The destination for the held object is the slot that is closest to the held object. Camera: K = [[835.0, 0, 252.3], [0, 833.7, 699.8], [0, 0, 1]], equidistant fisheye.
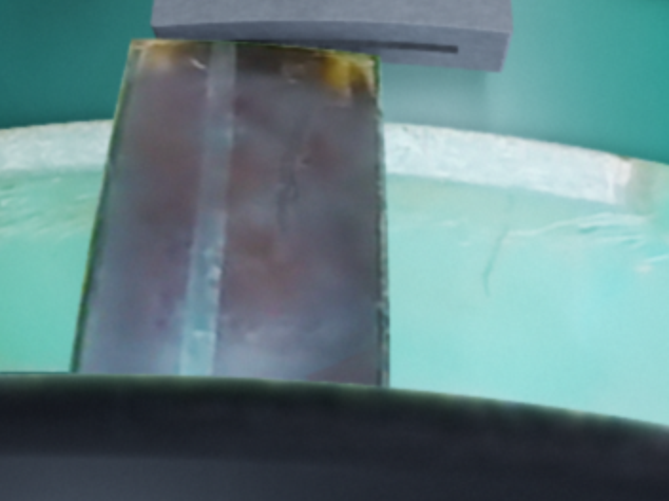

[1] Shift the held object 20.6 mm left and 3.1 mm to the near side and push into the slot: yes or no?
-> No. That move goes the wrong way. Tilt the held object's rear end 16.9° to the far side, pivoting on its leading end. Turn it 9.6° counterclockwise, as seen from its rear end. Move the held object 20.6 mm right and 3.1 mm to the near side. Then guide it straight in.
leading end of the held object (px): (256, 46)
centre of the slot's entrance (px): (330, 43)
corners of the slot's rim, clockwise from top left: (203, 41), (458, 46), (457, 53), (205, 48)
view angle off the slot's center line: 55.0°
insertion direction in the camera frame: [0.06, -0.98, -0.18]
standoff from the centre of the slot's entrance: 0.7 mm
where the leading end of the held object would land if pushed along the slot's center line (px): (256, 44)
